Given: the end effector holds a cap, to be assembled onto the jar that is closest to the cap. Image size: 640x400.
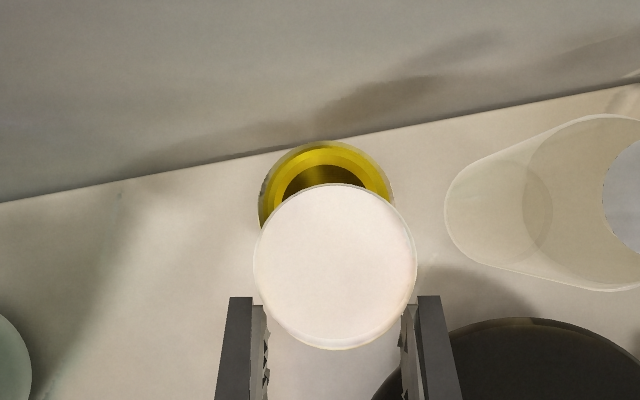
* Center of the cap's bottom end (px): [336, 272]
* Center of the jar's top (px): [326, 207]
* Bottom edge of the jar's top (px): [326, 266]
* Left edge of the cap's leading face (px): [260, 272]
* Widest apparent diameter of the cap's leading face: 153 px
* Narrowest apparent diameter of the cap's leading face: 150 px
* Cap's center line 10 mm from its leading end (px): [335, 263]
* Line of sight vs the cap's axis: 10°
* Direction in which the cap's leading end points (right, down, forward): [0.05, 0.27, 0.96]
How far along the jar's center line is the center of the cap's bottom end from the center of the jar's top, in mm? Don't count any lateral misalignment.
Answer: Unclear from nearly end-on: roughly 0 to 10 mm. A look from the side would help.
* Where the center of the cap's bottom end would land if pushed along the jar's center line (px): [335, 269]
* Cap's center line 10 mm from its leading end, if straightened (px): [337, 276]
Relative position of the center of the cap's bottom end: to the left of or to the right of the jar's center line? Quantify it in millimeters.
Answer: 2.0 mm right
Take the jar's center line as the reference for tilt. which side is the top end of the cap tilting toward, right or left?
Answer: left
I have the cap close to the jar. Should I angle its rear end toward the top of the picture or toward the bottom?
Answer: Bottom
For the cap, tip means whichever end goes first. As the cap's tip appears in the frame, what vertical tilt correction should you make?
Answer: Tip tilted up
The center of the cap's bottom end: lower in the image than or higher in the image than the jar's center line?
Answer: Lower
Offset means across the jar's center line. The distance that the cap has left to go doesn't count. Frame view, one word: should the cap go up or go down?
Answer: up
